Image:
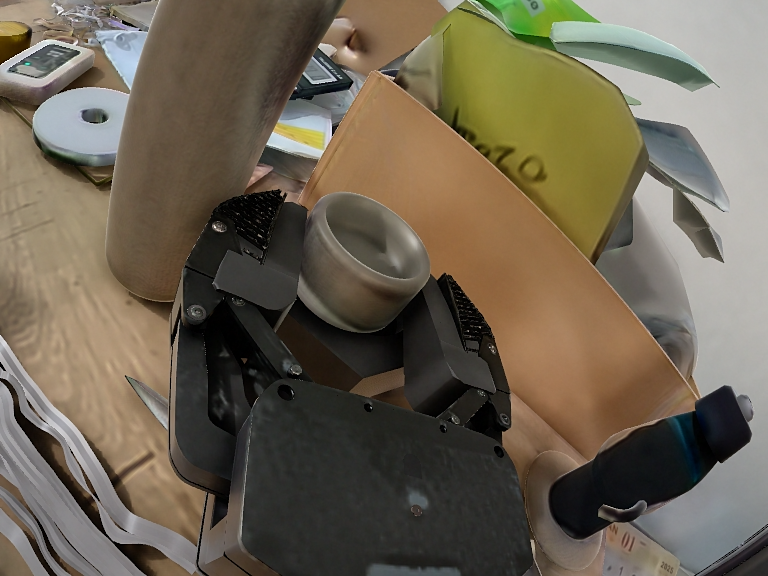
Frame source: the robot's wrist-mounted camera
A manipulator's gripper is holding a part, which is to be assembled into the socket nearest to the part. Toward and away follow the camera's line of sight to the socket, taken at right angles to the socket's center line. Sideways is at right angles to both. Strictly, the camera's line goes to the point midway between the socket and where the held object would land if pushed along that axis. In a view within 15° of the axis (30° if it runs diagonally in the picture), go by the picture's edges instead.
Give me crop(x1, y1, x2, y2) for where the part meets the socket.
crop(200, 170, 470, 440)
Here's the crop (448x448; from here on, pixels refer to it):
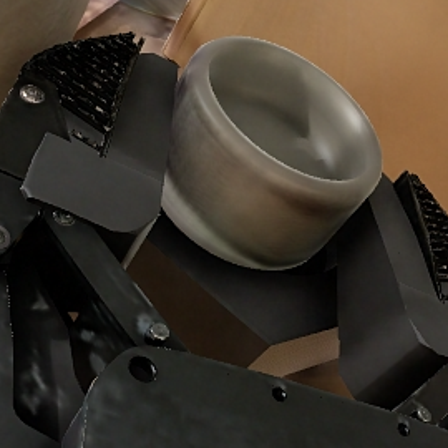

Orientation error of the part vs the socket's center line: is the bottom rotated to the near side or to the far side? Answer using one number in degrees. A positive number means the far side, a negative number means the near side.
0

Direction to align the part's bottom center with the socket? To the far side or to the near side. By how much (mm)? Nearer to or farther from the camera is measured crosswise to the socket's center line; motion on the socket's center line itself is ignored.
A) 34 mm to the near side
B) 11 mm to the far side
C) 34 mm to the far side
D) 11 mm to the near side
B

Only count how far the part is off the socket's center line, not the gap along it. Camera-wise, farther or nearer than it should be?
Nearer

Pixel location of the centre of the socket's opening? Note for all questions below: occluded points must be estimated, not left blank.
(269, 192)

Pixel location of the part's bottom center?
(234, 191)

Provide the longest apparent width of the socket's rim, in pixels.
196 px

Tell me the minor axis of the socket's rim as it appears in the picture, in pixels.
120 px

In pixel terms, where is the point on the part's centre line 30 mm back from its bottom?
(284, 122)

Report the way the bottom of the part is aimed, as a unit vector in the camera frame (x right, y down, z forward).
[-0.52, 0.63, 0.57]

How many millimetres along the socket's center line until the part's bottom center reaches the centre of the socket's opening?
1 mm

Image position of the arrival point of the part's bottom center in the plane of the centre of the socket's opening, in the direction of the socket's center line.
(233, 192)

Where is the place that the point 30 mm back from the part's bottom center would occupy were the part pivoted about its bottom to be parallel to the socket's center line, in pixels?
(284, 123)
